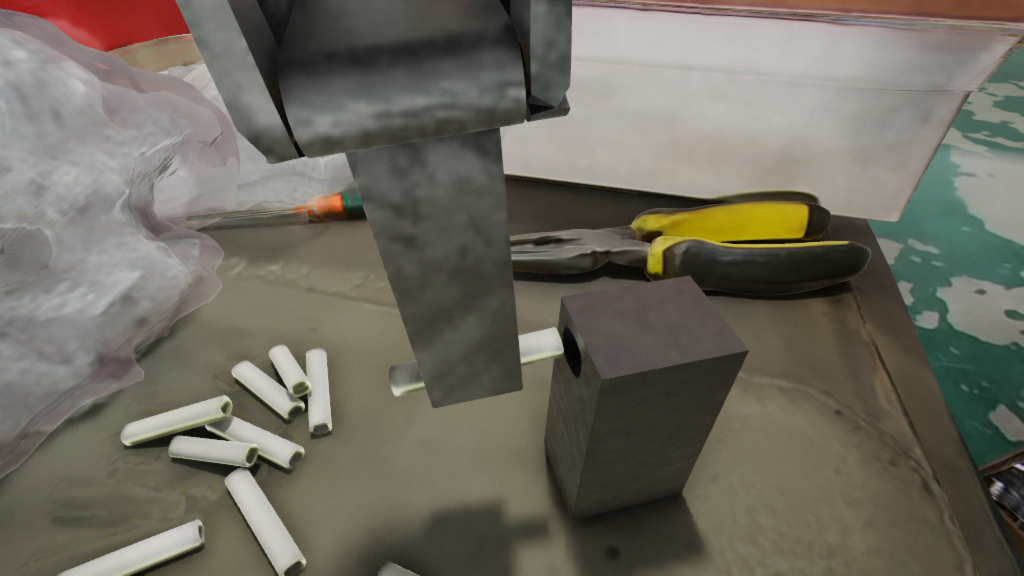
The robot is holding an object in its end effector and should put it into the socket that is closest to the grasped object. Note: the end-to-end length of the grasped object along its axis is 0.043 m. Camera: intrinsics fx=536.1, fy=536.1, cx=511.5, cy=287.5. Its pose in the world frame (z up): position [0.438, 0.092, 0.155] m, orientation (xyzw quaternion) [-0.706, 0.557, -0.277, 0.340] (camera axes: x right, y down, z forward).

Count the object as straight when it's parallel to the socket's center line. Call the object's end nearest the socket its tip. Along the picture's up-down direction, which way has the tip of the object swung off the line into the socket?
Upward
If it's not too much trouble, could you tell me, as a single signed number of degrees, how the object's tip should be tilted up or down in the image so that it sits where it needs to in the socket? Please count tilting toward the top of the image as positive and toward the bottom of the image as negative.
-3°
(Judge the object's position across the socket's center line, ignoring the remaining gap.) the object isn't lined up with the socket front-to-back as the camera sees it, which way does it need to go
back, away from the camera
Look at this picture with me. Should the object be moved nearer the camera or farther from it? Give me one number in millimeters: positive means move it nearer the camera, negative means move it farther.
-3 mm
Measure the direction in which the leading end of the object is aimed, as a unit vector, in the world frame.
[0.41, -0.90, 0.15]
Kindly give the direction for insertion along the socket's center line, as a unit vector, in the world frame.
[0.47, -0.88, 0.00]
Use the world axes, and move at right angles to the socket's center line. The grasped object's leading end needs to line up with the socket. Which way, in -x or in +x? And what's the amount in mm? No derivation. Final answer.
0 mm
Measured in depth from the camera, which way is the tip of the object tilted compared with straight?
Toward the camera
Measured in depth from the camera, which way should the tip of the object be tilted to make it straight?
Away from the camera
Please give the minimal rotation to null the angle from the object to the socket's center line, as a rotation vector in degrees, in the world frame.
[7, 4, 4]
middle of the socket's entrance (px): [571, 351]
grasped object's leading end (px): [560, 341]
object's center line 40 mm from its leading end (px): [402, 379]
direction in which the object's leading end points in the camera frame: [0.97, -0.22, 0.07]
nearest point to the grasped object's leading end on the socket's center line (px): [559, 354]
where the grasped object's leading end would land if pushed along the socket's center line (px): [572, 339]
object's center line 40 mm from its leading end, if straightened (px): [398, 370]
